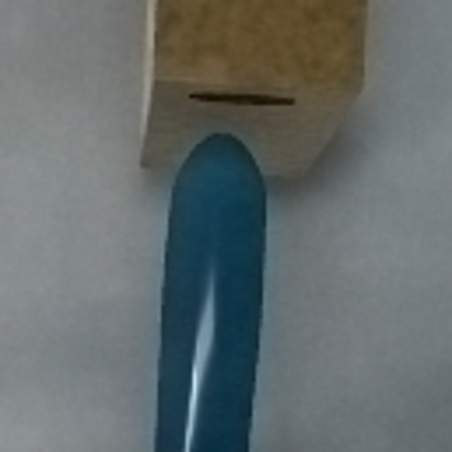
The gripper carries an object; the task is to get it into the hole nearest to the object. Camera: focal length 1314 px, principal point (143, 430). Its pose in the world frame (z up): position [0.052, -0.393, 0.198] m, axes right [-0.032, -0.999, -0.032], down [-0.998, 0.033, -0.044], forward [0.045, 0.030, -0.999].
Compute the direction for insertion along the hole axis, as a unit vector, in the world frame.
[1.00, -0.08, 0.00]

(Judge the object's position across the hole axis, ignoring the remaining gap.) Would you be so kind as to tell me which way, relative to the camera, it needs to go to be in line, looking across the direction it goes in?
Toward the camera

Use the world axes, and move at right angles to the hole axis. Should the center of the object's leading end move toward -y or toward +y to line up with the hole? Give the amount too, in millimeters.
-y, 2 mm

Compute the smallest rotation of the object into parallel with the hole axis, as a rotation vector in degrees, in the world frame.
[0, -1, 1]

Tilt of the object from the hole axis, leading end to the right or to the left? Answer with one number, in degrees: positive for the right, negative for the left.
0.5

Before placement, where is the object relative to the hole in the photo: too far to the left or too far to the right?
It's too far to the left.

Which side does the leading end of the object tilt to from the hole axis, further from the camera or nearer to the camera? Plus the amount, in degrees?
further, 1.2°

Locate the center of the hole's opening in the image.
(242, 99)

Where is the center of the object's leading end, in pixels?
(222, 135)

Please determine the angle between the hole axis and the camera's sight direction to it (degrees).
73.2°

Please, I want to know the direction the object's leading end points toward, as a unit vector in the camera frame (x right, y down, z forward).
[0.06, -1.00, 0.06]

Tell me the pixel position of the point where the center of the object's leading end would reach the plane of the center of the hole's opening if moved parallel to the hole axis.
(223, 109)

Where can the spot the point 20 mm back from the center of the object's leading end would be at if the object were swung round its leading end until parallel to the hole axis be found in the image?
(215, 285)
